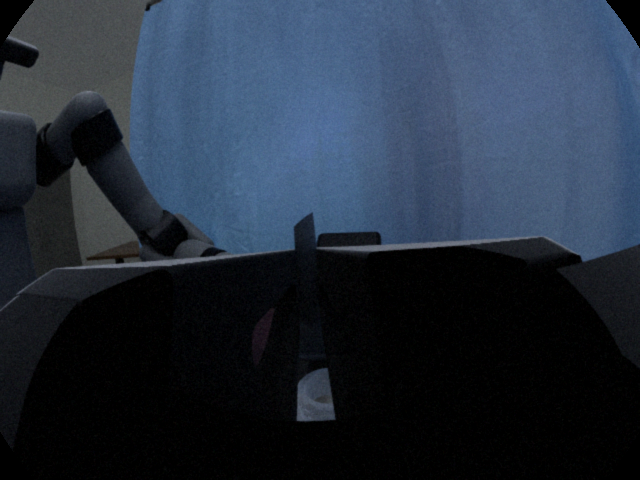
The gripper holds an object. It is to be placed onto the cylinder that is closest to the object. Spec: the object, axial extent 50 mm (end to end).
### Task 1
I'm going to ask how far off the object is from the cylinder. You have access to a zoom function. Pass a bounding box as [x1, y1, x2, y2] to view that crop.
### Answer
[180, 170, 490, 480]
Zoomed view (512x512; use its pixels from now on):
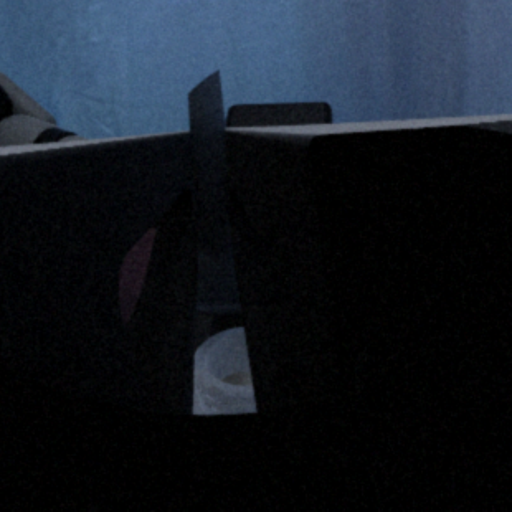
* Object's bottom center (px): (220, 287)
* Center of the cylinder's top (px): (245, 356)
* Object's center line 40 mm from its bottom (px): (206, 117)
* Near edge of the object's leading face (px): (222, 315)
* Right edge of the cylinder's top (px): (298, 350)
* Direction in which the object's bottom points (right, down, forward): [0.06, 0.98, 0.18]
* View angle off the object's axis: 57 degrees
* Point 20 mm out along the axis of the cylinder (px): (240, 290)
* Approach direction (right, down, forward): [0.07, 0.98, 0.20]
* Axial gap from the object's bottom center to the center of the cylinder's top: 15.5 mm
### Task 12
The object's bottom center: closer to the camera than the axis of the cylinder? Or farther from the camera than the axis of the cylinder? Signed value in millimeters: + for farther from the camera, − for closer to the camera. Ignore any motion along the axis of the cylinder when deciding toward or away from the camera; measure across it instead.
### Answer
8.4
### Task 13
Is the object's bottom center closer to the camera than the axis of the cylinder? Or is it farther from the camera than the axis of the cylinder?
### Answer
Farther
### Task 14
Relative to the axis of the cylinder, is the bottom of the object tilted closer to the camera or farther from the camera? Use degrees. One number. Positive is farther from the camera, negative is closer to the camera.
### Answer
-1
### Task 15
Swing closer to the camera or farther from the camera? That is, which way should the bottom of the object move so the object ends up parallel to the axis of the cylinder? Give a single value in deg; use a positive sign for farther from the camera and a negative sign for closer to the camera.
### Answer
1
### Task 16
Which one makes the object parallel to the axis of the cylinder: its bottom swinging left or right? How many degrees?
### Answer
Right, 1 degree
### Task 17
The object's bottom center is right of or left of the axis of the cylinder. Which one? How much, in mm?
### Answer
Left, 4.3 mm
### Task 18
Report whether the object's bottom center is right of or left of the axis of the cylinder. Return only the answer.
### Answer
Left
